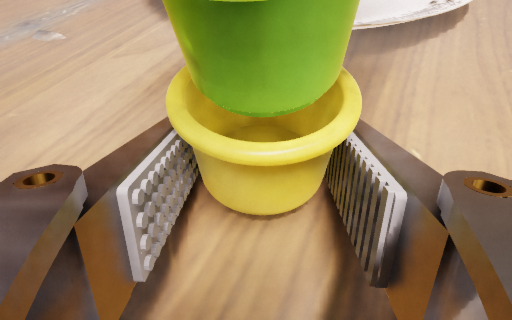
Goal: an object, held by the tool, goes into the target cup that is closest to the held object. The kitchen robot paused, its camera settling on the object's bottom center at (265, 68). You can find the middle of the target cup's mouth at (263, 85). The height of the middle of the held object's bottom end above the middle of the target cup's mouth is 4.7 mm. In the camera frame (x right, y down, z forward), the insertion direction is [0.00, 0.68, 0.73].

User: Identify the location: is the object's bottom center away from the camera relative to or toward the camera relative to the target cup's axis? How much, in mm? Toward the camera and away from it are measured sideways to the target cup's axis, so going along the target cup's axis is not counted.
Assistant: away, 0.7 mm

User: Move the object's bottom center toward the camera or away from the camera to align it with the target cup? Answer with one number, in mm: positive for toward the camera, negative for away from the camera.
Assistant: 0.7

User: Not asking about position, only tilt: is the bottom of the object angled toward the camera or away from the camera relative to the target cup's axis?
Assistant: away
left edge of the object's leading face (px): (199, 71)
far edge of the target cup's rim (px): (264, 46)
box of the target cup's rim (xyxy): [182, 46, 345, 140]
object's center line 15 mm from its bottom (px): (262, 15)
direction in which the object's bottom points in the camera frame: [0.06, 0.58, 0.81]
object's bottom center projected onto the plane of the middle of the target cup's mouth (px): (265, 84)
